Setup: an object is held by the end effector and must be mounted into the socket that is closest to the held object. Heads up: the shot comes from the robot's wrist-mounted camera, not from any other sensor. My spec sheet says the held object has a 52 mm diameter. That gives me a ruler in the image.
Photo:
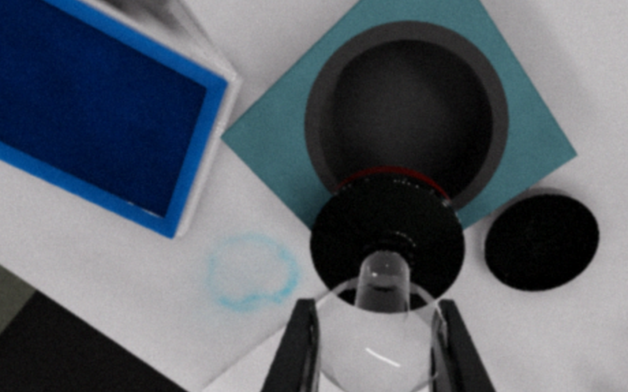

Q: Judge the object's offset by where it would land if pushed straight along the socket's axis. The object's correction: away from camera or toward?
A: Toward the camera.
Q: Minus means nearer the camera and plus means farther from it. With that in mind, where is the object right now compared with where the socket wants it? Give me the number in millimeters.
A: +34 mm
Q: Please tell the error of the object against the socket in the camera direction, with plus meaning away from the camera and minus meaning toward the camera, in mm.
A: +34 mm
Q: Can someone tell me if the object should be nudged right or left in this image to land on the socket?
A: It should be nudged right.
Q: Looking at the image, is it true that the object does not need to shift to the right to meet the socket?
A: No
